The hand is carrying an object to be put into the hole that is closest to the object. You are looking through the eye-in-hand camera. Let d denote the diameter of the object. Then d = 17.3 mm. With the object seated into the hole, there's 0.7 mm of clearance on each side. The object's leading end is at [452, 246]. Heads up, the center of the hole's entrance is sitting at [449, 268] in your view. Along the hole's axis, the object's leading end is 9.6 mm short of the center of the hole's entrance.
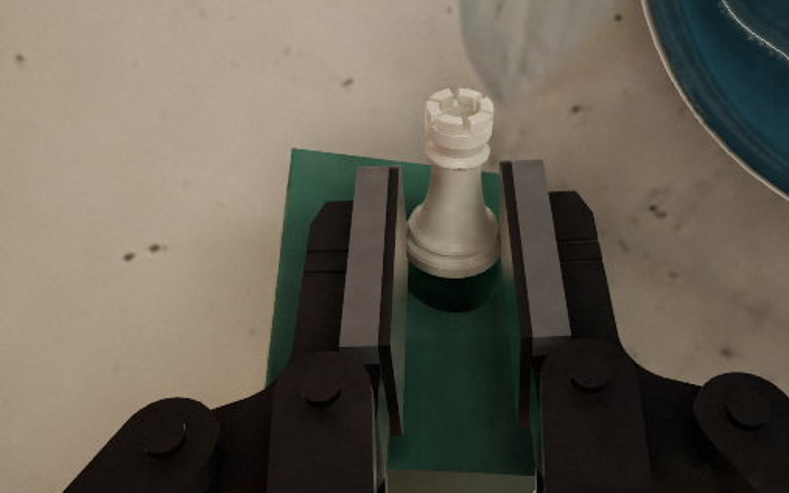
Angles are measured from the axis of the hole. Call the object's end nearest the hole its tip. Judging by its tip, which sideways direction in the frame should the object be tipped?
Left
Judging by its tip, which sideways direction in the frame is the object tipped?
Right
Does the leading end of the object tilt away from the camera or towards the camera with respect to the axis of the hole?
towards
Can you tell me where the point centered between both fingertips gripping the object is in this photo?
[452, 232]
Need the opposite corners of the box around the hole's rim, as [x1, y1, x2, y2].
[398, 227, 498, 312]
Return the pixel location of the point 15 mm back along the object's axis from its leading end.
[456, 177]
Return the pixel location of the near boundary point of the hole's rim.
[434, 308]
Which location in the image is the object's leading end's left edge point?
[404, 237]
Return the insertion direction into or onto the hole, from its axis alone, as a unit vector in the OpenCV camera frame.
[-0.24, 0.63, 0.74]
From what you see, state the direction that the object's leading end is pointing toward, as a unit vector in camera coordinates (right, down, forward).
[-0.06, 0.79, 0.60]
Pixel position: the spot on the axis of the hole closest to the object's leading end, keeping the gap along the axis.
[461, 237]
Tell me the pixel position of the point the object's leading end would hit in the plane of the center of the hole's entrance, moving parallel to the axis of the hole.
[440, 277]
